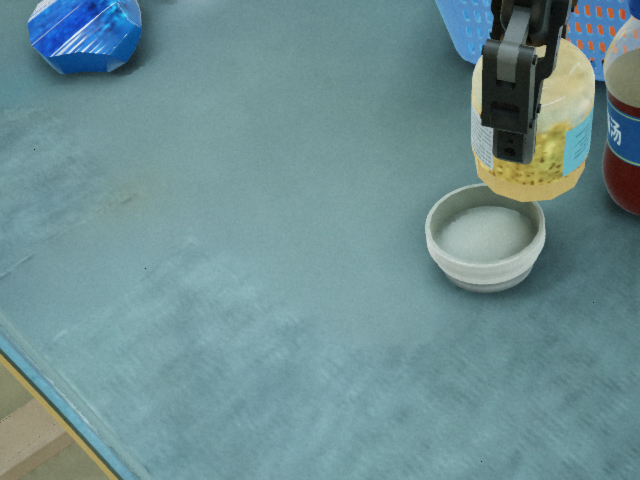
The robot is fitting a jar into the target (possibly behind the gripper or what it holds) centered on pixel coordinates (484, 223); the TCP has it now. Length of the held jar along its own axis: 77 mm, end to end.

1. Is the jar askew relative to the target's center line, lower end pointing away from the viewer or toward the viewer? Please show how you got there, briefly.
Lower end at (529, 161)
10 mm back along its center line: (529, 149)
If it were straight, that would be at (528, 148)
The difference has a component of 0.9 px toward the viewer
At about 1.16 px/mm, that's 0.9 / 1.16 = 0.8 mm
Its tail end leans asin(0.8 / 10) = 5° that way, so its lower end points away from the viewer
=> away
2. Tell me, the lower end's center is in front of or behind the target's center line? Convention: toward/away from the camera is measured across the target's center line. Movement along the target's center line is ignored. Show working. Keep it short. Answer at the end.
Lower end at (529, 161), target at (484, 223)
Gap along the axis ≈ 32.2 mm
Pushed straight in, it lands at (531, 202)
Its miss has a component of 17.2 px away from the viewer
Scale that way ≈ 1.18 px/mm
Offset = 17.2 / 1.18 = 14.6 mm
=> behind
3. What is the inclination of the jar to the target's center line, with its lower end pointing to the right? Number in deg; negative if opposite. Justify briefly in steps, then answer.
Lower end at (529, 161)
10 mm back along its center line: (529, 149)
If it were straight, that would be at (528, 148)
The difference has a component of 1.3 px to the right
At about 1.77 px/mm, that's 1.3 / 1.77 = 0.7 mm
Its tail end leans asin(0.7 / 10) = 4° that way, so its lower end points to the left
=> -4
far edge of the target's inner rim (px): (482, 185)
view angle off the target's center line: 46°
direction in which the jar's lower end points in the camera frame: [0.06, 0.66, 0.75]
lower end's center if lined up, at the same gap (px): (481, 182)
